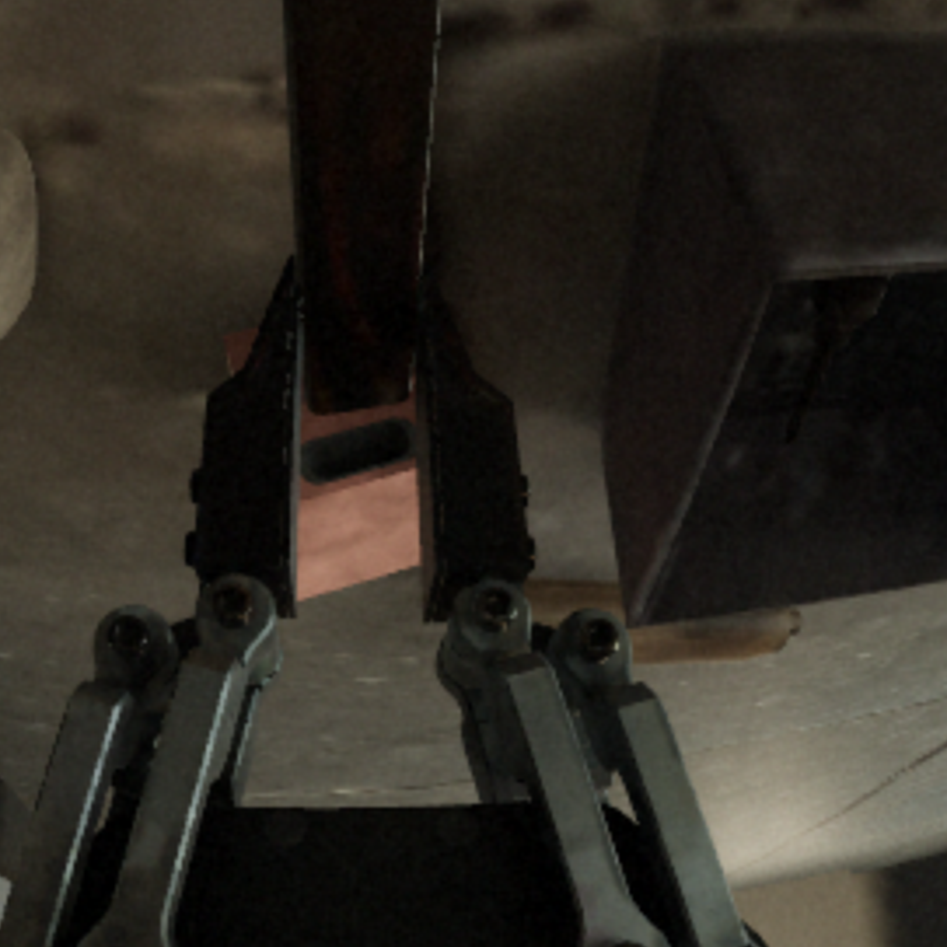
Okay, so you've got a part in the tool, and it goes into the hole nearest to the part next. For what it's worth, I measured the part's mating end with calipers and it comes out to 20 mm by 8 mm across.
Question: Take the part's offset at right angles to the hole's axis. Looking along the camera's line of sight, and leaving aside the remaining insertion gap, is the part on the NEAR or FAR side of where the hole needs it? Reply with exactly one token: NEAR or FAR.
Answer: FAR

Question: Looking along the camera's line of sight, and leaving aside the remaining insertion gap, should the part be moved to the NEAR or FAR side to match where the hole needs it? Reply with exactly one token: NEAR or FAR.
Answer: NEAR

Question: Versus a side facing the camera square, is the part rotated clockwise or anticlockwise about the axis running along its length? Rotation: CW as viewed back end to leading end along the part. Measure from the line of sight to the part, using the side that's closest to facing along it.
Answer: Anticlockwise

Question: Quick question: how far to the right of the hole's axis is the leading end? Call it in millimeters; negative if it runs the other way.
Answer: 0

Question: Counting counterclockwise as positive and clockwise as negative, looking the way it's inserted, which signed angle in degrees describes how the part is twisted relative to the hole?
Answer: -6.2°

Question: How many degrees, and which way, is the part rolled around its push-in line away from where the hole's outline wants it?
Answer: 6.2° clockwise.

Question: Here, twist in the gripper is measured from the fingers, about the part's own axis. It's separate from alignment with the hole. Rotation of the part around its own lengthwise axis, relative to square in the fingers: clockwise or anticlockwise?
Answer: Anticlockwise
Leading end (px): (357, 393)
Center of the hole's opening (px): (358, 450)
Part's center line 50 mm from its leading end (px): (360, 186)
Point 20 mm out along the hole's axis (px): (357, 389)
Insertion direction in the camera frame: [-0.01, 0.60, 0.80]
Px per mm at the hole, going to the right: 5.1
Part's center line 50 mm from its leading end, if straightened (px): (355, 191)
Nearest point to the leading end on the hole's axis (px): (358, 411)
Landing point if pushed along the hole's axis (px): (358, 432)
